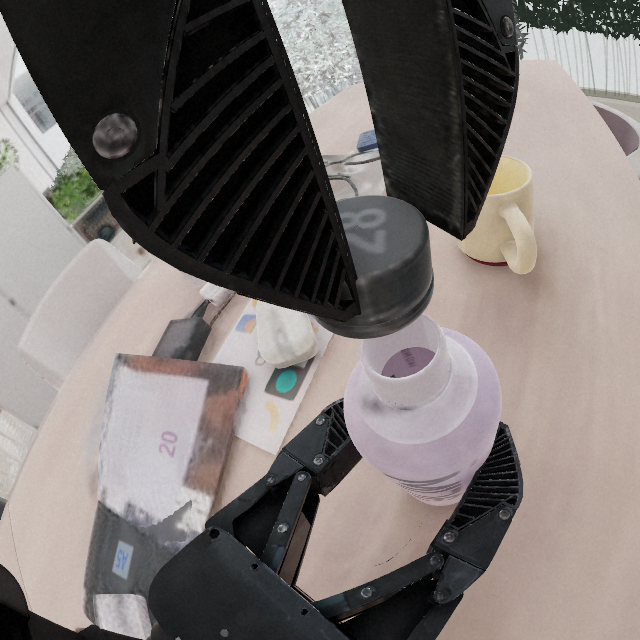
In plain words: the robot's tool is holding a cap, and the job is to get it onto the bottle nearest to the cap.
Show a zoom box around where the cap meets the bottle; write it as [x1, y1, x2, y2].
[210, 140, 500, 430]
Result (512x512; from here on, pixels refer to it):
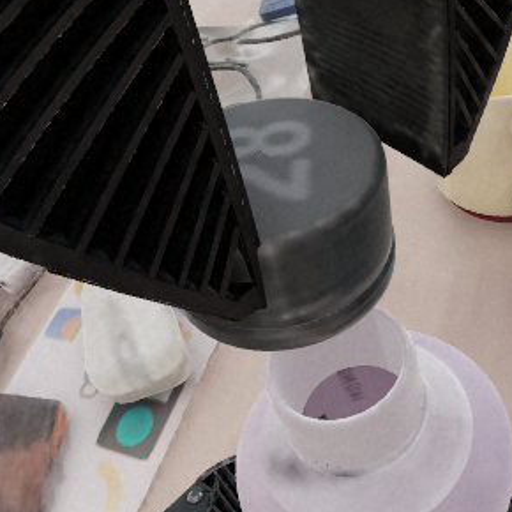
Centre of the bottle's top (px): (336, 359)
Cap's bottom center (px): (282, 259)
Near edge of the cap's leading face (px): (316, 346)
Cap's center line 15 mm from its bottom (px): (260, 172)
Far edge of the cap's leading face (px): (254, 194)
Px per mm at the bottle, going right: 6.3

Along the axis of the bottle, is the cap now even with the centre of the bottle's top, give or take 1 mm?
No
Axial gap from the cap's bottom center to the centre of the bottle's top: 20.5 mm
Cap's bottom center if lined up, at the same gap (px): (302, 274)
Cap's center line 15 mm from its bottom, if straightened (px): (243, 175)
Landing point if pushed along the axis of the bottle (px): (318, 344)

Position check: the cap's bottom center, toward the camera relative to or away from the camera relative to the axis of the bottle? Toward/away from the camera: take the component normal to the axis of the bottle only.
Away

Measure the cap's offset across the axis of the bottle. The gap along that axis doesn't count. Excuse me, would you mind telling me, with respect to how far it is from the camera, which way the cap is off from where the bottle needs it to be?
Too far from the camera

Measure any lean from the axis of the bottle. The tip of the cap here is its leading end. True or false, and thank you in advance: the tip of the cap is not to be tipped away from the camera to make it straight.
True

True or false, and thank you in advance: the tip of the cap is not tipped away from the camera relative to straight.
False

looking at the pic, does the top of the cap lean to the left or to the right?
right

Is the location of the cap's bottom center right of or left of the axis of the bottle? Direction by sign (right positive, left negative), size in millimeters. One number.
-1.8

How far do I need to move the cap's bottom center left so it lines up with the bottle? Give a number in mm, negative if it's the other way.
-1.8
